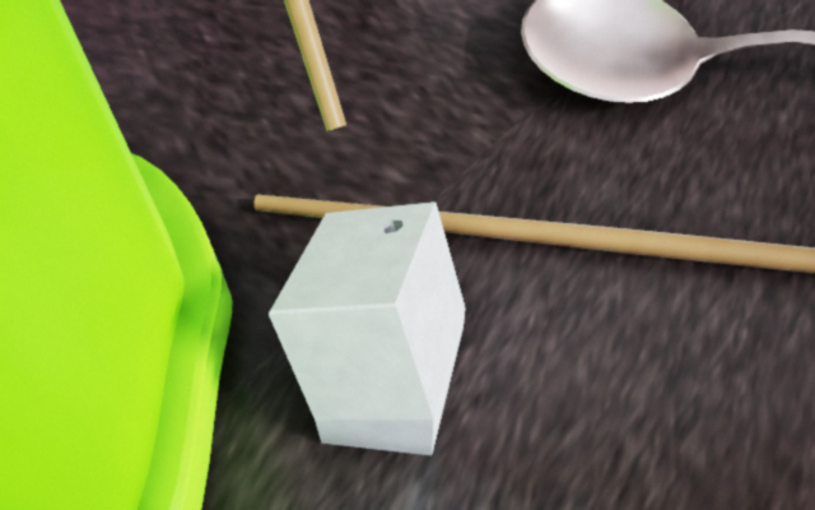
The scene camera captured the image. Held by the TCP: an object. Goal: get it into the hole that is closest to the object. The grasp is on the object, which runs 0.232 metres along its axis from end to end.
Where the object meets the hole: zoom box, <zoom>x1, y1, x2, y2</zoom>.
<zoom>210, 0, 480, 270</zoom>
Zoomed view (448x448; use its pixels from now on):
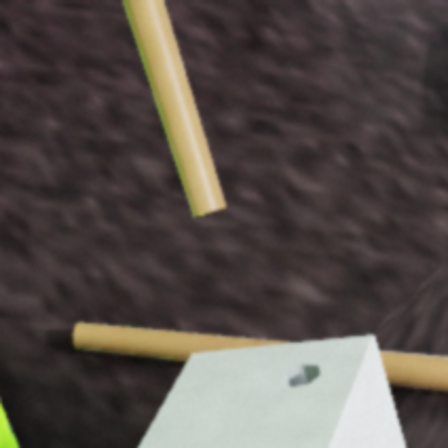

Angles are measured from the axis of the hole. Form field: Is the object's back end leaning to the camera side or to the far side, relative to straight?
The back end leans 23.8° to the far side.

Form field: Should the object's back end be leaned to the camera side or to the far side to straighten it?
The back end should be leaned 23.8° to the camera side.

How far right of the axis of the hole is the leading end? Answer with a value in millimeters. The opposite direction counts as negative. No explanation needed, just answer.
-4.7

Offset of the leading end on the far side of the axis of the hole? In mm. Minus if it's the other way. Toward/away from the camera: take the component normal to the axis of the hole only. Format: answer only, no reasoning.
5.0
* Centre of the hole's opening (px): (301, 375)
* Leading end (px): (210, 211)
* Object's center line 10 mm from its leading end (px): (186, 136)
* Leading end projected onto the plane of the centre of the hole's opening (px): (263, 369)
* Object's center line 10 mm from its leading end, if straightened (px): (186, 140)
